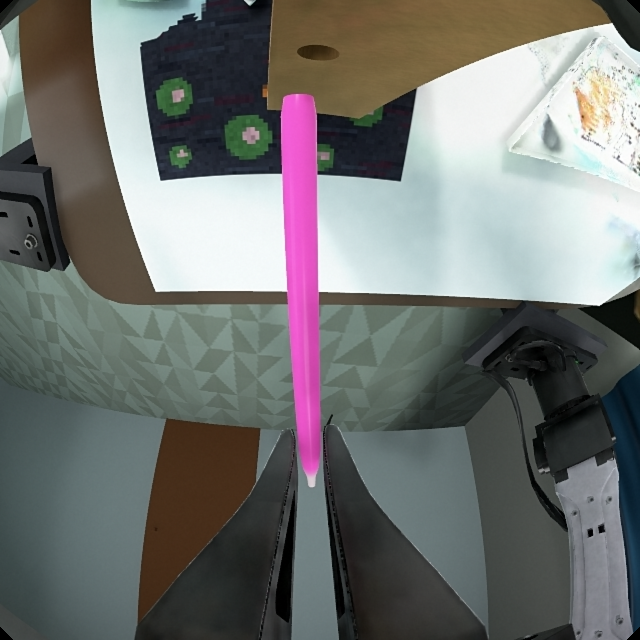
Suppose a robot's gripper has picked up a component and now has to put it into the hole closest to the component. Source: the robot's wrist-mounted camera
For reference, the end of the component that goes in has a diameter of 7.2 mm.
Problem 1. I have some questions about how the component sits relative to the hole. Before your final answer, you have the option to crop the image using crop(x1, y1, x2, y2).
crop(150, 0, 400, 250)
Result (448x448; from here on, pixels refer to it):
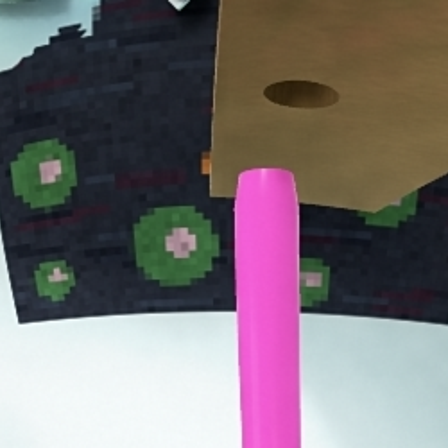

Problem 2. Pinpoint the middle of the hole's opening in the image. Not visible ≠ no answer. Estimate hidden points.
(301, 95)

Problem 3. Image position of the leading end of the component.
(266, 174)

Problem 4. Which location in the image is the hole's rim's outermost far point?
(299, 108)

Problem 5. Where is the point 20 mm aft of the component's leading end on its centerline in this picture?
(268, 340)

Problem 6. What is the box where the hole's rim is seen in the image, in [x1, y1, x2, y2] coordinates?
[263, 80, 339, 108]

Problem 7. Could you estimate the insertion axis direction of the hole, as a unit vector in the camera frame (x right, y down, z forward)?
[0.08, -0.90, -0.43]

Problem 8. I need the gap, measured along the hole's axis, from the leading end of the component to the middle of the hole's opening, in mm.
11.1 mm

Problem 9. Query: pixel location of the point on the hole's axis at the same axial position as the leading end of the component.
(293, 177)

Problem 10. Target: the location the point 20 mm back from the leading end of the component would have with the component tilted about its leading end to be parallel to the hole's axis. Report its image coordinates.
(253, 340)

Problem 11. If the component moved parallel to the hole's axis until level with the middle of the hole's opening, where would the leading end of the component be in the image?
(274, 92)

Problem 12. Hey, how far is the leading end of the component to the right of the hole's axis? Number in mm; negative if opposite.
-3.1

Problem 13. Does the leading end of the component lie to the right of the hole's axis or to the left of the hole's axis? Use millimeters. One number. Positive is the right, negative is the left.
-3.1

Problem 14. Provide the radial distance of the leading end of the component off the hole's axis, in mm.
3.1 mm
